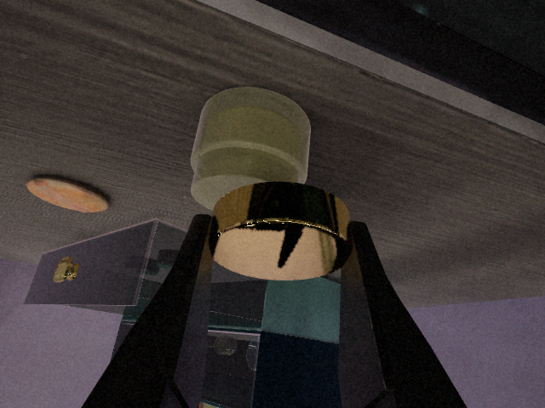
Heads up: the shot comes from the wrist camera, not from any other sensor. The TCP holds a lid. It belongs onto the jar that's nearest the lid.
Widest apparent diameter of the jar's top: 109 px
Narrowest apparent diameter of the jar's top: 42 px
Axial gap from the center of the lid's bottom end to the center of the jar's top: 11.2 mm

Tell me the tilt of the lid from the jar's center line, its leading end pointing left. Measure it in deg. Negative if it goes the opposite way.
3
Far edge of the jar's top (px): (244, 219)

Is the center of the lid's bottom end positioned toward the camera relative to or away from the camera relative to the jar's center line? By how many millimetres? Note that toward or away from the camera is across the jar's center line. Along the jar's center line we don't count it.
Toward, 11.0 mm

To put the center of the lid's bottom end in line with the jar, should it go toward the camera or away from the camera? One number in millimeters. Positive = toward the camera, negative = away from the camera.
-11.0
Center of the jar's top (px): (244, 201)
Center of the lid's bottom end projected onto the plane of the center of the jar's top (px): (283, 196)

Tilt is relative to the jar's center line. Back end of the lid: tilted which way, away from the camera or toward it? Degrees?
Toward the camera, 9°
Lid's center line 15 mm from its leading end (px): (279, 254)
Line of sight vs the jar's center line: 67 degrees
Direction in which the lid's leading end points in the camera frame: [0.04, -0.85, 0.53]
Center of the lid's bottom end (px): (280, 220)
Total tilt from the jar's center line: 10 degrees
